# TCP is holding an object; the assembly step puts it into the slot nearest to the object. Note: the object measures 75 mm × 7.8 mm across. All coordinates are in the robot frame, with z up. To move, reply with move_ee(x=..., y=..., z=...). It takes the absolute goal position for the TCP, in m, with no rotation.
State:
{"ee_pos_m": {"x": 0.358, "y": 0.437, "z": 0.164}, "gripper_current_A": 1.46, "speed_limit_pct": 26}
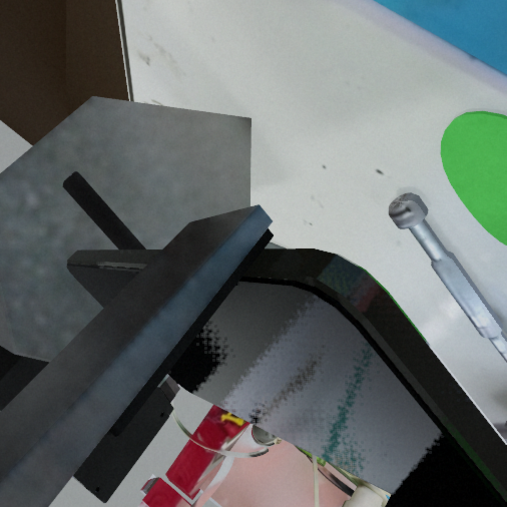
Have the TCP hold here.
move_ee(x=0.358, y=0.437, z=0.164)
